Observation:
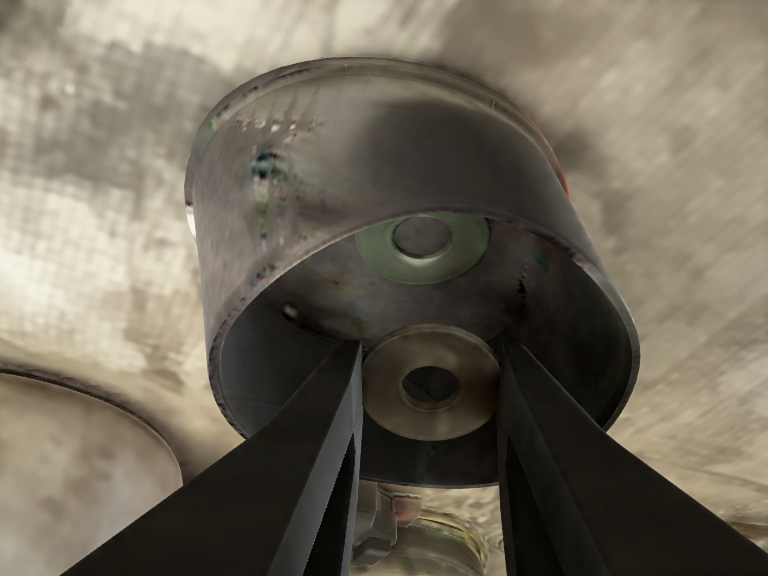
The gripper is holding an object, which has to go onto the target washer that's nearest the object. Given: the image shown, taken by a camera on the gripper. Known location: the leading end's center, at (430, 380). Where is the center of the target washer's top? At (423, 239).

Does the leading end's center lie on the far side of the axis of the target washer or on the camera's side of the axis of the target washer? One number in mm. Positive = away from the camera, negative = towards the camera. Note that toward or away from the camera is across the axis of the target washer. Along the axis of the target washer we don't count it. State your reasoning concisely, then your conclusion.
Leading end at (430, 380), target washer at (423, 239)
Gap along the axis ≈ 33.3 mm
Pushed straight on, it lands at (425, 239)
Its miss has a component of 0.6 px away from the camera
Scale that way ≈ 3.78 px/mm
Offset = 0.6 / 3.78 = 0.2 mm
Answer: 0.2
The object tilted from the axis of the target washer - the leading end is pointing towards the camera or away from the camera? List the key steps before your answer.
Leading end at (430, 380)
10 mm back along its center line: (430, 424)
If it were straight, that would be at (432, 434)
The difference has a component of 8.1 px towards the camera
At about 3.56 px/mm, that's 8.1 / 3.56 = 2.3 mm
Its back end leans asin(2.3 / 10) = 13° that way, so its leading end points away from the camera
Answer: away
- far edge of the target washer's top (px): (424, 286)
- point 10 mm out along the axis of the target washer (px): (424, 276)
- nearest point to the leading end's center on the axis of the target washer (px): (427, 380)
